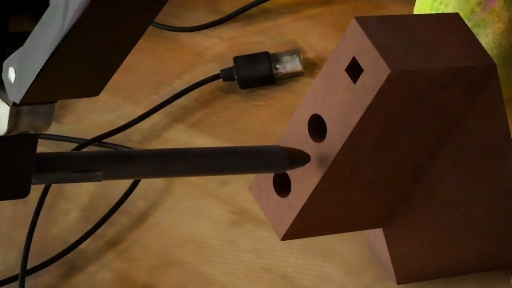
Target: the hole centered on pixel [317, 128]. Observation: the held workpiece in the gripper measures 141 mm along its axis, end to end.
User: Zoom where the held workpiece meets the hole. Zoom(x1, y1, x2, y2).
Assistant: zoom(230, 110, 360, 240)
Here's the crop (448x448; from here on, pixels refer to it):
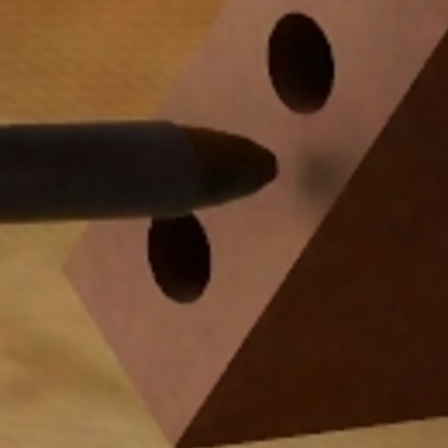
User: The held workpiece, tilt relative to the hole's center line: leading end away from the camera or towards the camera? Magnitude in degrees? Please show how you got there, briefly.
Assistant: Leading end at [271, 165]
20 mm back along its center line: [109, 171]
If it were straight, that would be at [116, 180]
The difference has a component of 6.8 px away from the camera
At about 6.25 px/mm, that's 6.8 / 6.25 = 1.1 mm
Its tail end leans asin(1.1 / 20) = 3° that way, so its leading end points towards the camera
So: towards, 3 deg
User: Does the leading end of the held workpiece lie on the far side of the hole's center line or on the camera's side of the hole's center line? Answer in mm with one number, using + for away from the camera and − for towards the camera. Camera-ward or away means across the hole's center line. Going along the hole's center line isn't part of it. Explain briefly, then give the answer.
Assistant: Leading end at [271, 165], hole at [300, 63]
Gap along the axis ≈ 2.9 mm
Pushed straight in, it lands at [293, 163]
Its miss has a component of 16.4 px away from the camera
Scale that way ≈ 6.36 px/mm
Offset = 16.4 / 6.36 = 2.6 mm
So: +2.6
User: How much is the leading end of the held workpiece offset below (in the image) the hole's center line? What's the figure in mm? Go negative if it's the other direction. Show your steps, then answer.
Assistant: Leading end at [271, 165], hole at [300, 63]
Gap along the axis ≈ 2.9 mm
Pushed straight in, it lands at [293, 163]
Its miss has a component of 98.8 px down in the image
Scale that way ≈ 9.9 px/mm
Offset = 98.8 / 9.9 = 10.0 mm
So: +10.0
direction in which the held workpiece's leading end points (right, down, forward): [0.82, -0.02, 0.57]
